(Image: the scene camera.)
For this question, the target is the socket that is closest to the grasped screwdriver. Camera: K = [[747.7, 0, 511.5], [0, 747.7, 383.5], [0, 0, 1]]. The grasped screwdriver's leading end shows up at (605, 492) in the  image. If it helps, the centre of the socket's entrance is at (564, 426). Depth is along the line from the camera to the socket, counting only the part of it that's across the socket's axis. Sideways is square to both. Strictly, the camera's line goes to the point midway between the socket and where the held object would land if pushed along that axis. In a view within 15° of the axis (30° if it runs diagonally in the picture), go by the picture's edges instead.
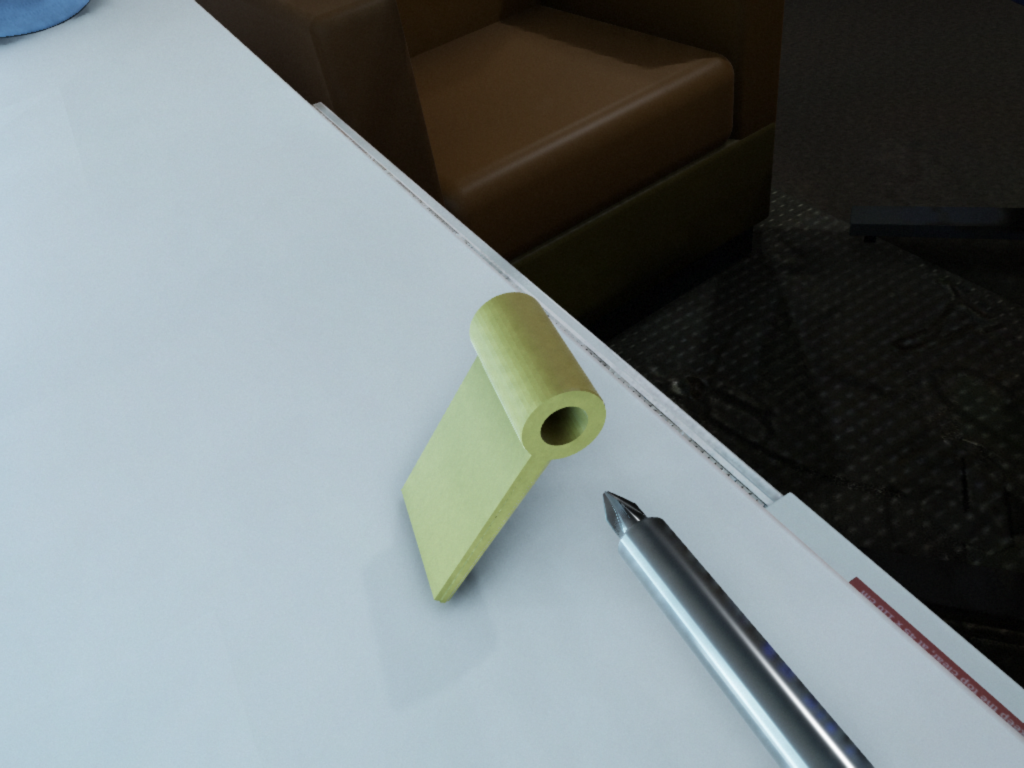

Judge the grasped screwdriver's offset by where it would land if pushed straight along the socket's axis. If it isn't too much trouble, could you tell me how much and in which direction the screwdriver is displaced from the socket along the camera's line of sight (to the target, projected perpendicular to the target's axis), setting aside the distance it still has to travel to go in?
0.7 mm toward the camera

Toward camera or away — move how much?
0.7 mm away from the camera.

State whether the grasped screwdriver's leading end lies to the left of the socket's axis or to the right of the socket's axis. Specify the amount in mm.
right, 0.5 mm

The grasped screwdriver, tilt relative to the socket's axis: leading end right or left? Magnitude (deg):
left, 7°

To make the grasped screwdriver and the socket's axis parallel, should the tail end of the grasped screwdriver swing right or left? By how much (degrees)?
left, 7°

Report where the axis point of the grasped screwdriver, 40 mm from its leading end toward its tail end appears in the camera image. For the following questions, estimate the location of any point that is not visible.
(756, 681)

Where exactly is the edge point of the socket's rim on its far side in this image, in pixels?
(572, 440)

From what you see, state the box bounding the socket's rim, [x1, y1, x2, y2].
[540, 406, 587, 445]

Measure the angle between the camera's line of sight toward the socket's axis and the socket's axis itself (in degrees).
48°

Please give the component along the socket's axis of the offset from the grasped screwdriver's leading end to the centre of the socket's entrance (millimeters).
19.1 mm

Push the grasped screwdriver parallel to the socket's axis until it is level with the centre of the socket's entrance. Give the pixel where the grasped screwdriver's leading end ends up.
(565, 423)
